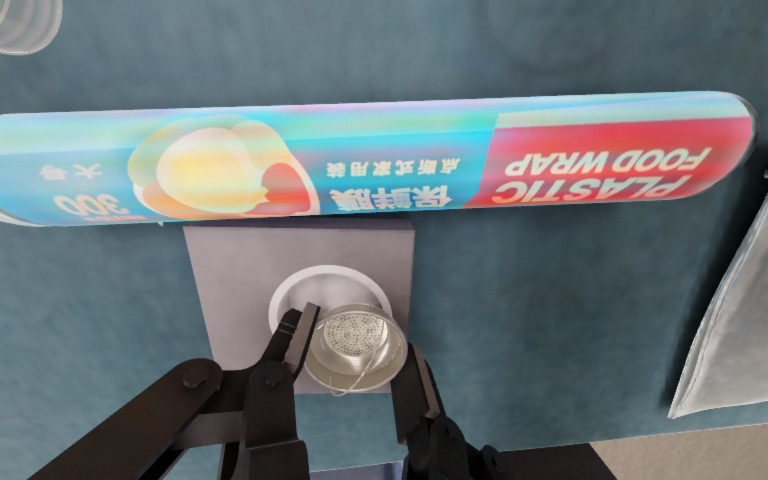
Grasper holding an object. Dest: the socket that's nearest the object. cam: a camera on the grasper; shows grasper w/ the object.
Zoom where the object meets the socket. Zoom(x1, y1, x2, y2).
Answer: zoom(200, 150, 480, 430)
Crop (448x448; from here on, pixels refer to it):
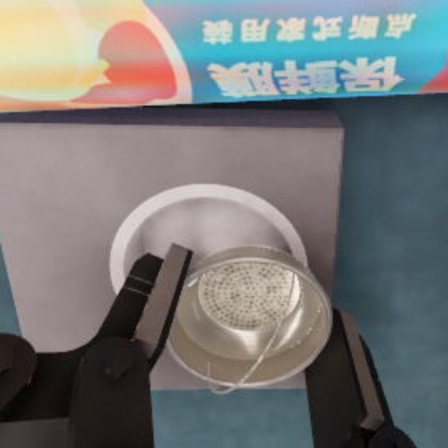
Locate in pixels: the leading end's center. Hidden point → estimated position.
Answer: (250, 292)
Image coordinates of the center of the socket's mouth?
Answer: (210, 274)
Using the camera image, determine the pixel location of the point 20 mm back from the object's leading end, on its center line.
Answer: (248, 341)
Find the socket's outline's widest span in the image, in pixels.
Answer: 172
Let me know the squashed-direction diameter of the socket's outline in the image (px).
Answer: 144
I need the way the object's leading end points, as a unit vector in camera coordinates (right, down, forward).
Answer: [-0.08, -0.35, 0.93]
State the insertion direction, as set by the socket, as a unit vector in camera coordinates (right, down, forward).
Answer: [-0.03, -0.29, 0.95]
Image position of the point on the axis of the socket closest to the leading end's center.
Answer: (209, 277)
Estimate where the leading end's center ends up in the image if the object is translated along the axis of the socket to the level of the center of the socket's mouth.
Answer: (250, 289)
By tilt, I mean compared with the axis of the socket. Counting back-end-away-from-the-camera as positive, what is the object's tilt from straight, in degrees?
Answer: 2 degrees
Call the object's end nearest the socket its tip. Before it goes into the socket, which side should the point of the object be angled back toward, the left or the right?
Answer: It should be angled back toward the right.
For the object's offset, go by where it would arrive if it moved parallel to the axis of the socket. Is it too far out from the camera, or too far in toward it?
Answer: Too far out from the camera, 3 mm.
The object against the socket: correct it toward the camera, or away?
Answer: toward the camera
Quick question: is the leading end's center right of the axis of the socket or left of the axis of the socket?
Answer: right
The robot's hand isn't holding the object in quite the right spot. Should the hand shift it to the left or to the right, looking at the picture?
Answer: It should shift it to the left.
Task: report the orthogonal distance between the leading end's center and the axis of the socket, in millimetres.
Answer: 15
